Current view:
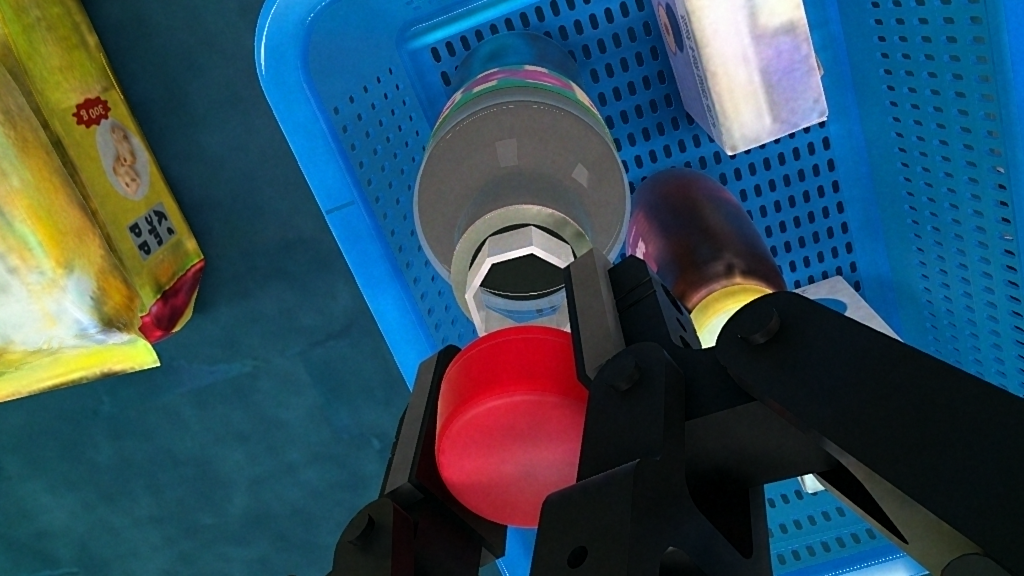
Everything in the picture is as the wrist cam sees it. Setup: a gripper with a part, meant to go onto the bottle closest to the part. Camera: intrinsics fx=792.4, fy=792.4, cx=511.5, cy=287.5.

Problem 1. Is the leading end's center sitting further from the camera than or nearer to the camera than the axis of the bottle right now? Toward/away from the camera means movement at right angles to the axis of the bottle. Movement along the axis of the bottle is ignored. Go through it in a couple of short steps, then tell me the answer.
Leading end at (531, 400), bottle at (525, 302)
Gap along the axis ≈ 35.8 mm
Pushed straight on, it lands at (527, 308)
Its miss has a component of 6.7 px further from the camera
Scale that way ≈ 4.31 px/mm
Offset = 6.7 / 4.31 = 1.6 mm
Answer: further
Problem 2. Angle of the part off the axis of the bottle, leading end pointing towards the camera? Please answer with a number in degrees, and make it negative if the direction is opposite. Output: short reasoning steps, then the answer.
If it were straight, the part would be seen about 32° from end-on
It's seen about 39° from end-on
Its rear end leans 39 - 32 = 7° further from the camera, so its leading end points nearer to the camera
Answer: 7
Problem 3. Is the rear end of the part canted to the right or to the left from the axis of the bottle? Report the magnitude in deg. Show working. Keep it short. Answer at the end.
Leading end at (531, 400)
10 mm back along its center line: (530, 440)
If it were straight, that would be at (532, 434)
The difference has a component of 2.4 px to the left
At about 6.35 px/mm, that's 2.4 / 6.35 = 0.4 mm
Its rear end leans asin(0.4 / 10) = 2° that way, so its leading end points to the right
Answer: 2° left
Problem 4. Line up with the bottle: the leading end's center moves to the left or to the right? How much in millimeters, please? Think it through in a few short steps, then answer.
Leading end at (531, 400), bottle at (525, 302)
Gap along the axis ≈ 35.8 mm
Pushed straight on, it lands at (527, 308)
Its miss has a component of 1.5 px to the right
Scale that way ≈ 4.77 px/mm
Offset = 1.5 / 4.77 = 0.3 mm
Answer: 0.3 mm left
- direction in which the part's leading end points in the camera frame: [0.03, -0.51, 0.86]
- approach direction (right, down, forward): [0.00, -0.41, 0.91]
